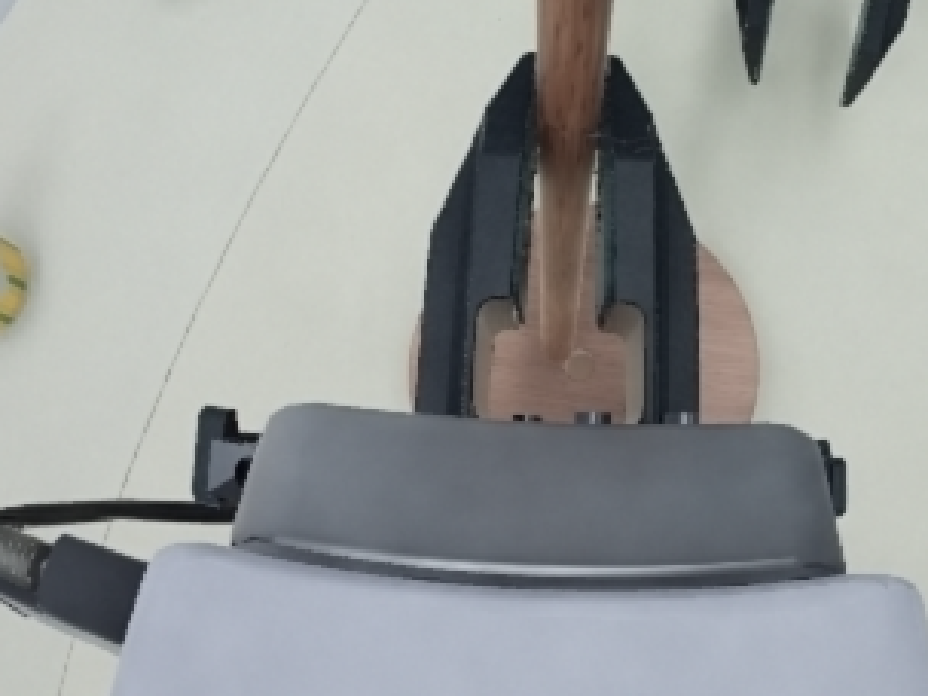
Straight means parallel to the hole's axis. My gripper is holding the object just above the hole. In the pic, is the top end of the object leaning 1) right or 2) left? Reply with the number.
1

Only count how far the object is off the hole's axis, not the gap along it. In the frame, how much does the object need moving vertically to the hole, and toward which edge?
3.2 mm, toward the bottom edge

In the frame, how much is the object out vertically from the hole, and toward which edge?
3.2 mm, toward the top edge

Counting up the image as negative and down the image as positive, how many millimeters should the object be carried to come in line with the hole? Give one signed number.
+3.2 mm

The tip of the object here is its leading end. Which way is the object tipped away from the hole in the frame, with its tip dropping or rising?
dropping

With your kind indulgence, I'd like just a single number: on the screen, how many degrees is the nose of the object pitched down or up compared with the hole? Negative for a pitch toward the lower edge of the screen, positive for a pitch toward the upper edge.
-5°

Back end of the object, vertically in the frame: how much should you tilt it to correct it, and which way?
5°, down

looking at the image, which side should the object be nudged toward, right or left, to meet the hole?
right

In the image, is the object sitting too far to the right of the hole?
No

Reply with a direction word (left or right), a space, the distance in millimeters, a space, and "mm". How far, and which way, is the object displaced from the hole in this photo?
left 6.1 mm
